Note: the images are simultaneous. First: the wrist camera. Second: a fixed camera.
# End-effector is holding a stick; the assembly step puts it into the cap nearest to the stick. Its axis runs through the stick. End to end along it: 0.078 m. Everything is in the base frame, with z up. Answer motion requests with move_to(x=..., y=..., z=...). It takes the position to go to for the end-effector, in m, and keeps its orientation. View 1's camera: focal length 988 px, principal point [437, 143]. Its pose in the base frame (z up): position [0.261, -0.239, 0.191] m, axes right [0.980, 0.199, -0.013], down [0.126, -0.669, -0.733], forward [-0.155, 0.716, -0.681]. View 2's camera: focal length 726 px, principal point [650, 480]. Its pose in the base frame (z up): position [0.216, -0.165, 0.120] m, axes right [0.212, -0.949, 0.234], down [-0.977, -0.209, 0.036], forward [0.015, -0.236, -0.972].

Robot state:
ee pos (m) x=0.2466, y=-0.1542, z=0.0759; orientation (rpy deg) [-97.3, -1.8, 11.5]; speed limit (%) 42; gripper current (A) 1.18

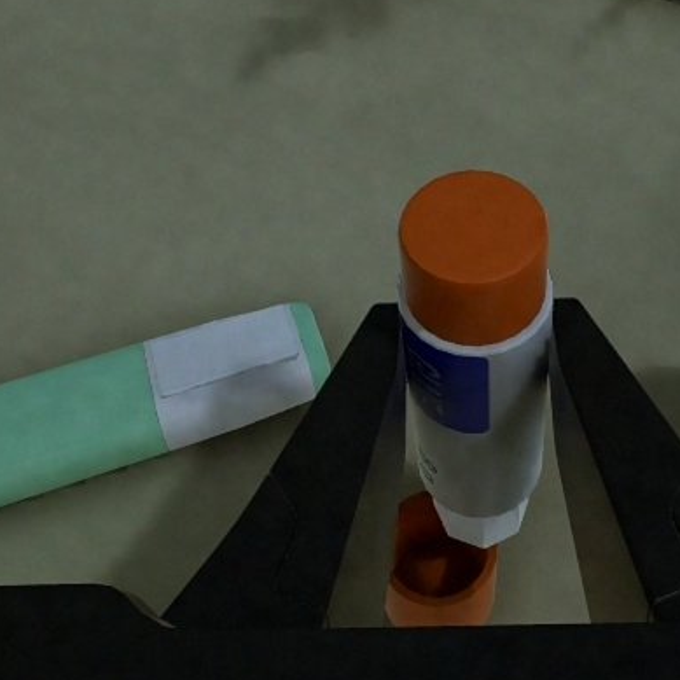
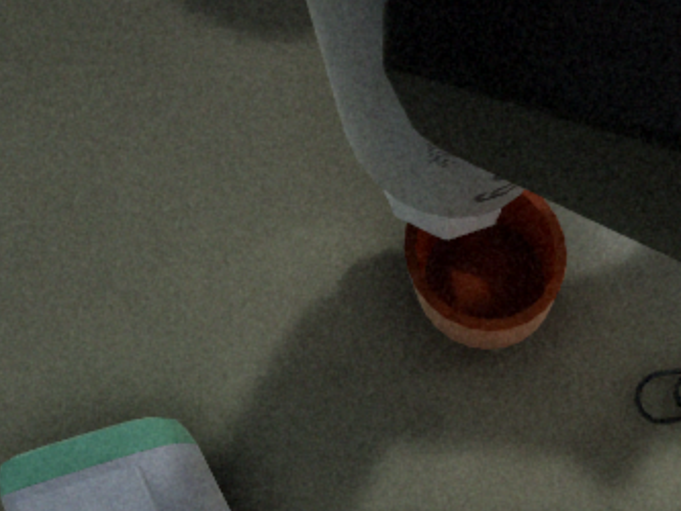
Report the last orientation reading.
[-97.3, -1.8, 11.5]
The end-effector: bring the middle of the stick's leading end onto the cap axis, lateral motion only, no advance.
move_to(x=0.2400, y=-0.1610, z=0.0759)
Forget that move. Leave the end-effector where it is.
move_to(x=0.2466, y=-0.1542, z=0.0759)
